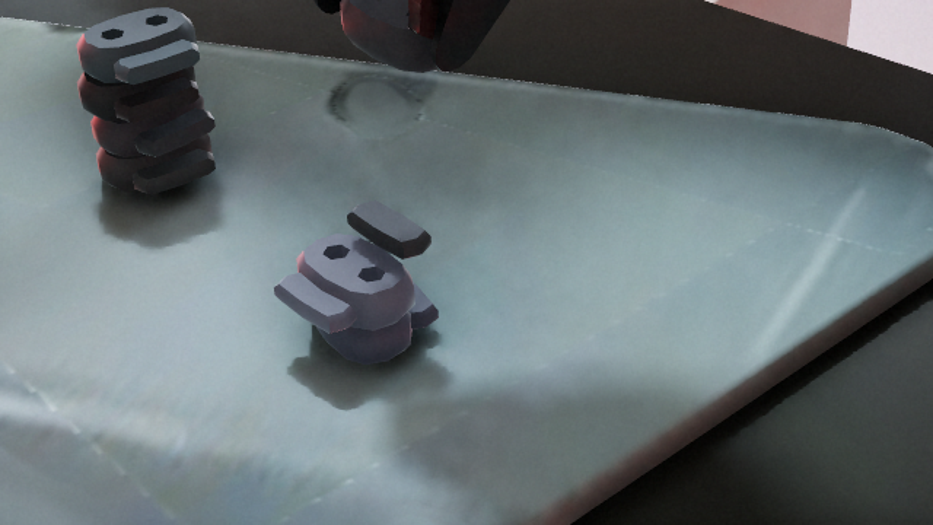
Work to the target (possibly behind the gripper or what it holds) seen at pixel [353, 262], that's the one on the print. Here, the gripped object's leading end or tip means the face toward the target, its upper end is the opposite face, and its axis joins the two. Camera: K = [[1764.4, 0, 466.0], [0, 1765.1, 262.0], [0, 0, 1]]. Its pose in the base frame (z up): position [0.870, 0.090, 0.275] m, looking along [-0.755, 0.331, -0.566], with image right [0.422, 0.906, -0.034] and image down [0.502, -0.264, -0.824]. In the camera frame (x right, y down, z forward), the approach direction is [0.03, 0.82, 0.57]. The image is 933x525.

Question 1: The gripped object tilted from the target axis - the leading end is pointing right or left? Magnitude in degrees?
0°
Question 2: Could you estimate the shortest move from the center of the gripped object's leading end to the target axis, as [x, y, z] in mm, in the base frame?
[3.4, -12.5, 0.0]
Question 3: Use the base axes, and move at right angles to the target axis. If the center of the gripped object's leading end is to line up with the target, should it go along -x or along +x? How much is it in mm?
+x, 3 mm
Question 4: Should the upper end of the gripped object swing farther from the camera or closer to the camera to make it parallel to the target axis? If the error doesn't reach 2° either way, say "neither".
neither
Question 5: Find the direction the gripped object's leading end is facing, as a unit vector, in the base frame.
[-0.02, 0.01, -1.00]
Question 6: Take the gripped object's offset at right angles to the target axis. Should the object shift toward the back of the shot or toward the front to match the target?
Toward the front
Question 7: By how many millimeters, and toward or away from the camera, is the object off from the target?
8 mm away from the camera.
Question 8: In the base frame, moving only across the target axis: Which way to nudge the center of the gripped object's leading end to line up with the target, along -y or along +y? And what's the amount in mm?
-y, 12 mm
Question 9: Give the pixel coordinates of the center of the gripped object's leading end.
[403, 45]
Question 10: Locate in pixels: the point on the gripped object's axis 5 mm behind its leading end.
[402, 16]
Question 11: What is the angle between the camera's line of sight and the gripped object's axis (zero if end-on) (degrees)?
61°
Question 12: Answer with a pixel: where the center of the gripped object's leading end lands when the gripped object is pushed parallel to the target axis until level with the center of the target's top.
[415, 232]
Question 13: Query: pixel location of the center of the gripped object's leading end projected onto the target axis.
[337, 72]
